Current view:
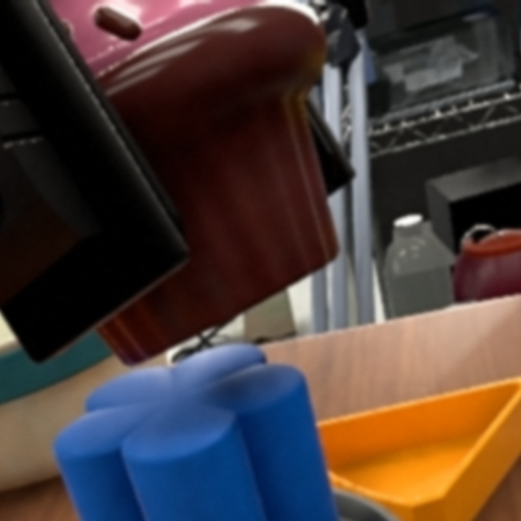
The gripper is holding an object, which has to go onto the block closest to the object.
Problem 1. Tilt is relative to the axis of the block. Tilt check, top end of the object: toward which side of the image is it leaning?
Left
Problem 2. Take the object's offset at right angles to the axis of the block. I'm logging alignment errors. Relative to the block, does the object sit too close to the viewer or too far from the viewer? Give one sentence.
It sits too close to the viewer.
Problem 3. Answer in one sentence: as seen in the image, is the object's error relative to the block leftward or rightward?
Its error is rightward.
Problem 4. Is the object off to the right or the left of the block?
It's off to the right.
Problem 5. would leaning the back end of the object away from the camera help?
no
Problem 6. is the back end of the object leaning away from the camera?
yes
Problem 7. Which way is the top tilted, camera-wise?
Away from the camera.
